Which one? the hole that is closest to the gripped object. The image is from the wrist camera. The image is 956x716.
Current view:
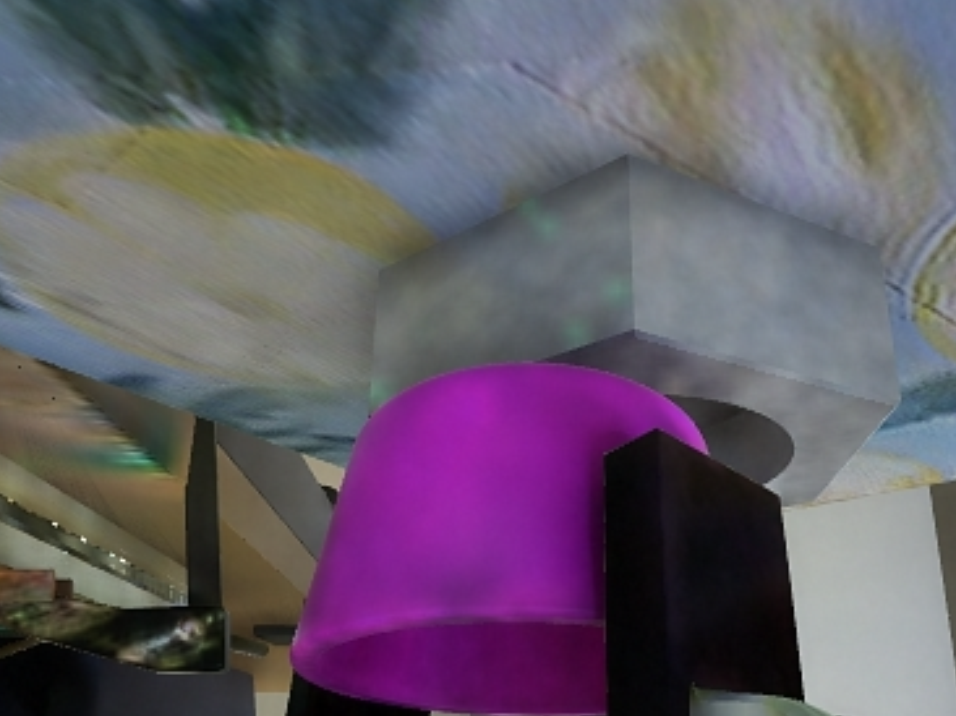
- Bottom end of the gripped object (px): (530, 446)
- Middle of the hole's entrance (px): (621, 467)
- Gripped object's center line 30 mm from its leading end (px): (527, 648)
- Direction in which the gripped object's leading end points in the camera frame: [0.02, -0.92, 0.39]
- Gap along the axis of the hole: 7.1 mm
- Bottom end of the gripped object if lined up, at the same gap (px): (622, 504)
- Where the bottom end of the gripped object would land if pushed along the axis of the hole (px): (530, 402)

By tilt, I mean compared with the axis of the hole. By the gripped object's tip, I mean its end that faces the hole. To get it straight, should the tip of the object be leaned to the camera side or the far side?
Lean it 6.3° to the camera side.

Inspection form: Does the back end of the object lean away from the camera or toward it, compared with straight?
The back end leans 6.3° toward the camera.

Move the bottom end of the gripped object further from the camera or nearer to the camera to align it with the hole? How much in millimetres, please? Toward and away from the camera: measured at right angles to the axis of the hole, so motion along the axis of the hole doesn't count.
Further, 27.7 mm

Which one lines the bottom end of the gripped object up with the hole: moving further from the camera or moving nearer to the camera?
Further
